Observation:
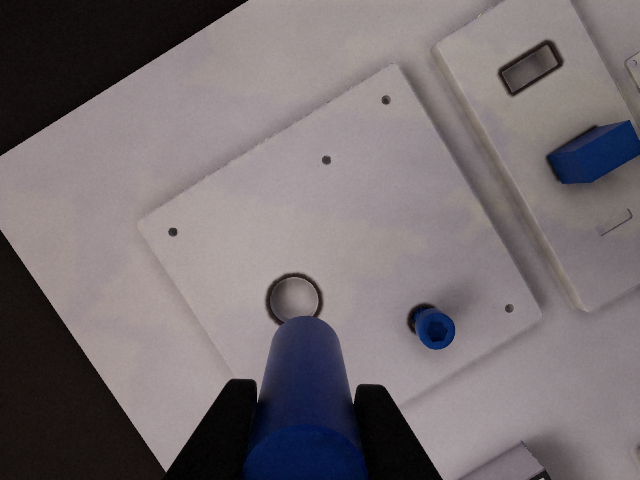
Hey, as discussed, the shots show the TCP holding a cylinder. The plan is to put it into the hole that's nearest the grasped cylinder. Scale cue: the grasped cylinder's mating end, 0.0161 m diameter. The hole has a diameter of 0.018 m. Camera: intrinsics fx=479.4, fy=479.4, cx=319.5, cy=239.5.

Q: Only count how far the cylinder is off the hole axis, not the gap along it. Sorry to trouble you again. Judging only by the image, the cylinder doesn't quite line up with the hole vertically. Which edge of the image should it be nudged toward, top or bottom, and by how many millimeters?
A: Bottom, 4.8 mm
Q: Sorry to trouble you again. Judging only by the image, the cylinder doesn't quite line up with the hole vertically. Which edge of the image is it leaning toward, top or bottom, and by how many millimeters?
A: Top, 4.8 mm
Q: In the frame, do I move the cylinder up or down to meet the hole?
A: down
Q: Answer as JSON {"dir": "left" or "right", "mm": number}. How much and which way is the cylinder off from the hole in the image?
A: {"dir": "right", "mm": 4.4}
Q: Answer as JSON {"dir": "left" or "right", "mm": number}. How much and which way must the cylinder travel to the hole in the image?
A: {"dir": "left", "mm": 4.4}
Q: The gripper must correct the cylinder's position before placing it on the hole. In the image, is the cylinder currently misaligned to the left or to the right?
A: To the right
